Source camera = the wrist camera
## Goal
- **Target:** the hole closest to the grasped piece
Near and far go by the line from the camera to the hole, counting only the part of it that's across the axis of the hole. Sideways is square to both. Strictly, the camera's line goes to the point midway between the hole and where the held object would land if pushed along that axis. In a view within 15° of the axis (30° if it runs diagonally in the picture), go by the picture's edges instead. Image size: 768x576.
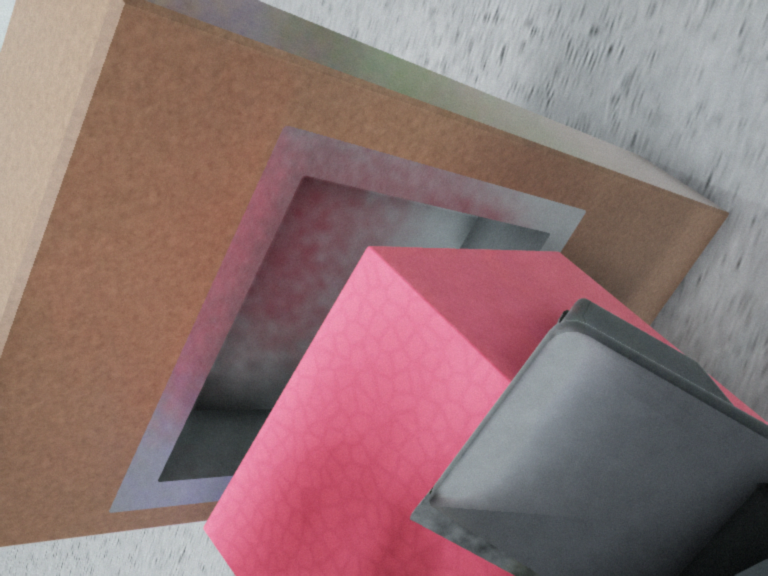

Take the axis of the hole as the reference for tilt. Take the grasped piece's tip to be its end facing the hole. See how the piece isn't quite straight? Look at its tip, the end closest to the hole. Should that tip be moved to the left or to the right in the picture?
Right
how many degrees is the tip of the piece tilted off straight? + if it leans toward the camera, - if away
+11°
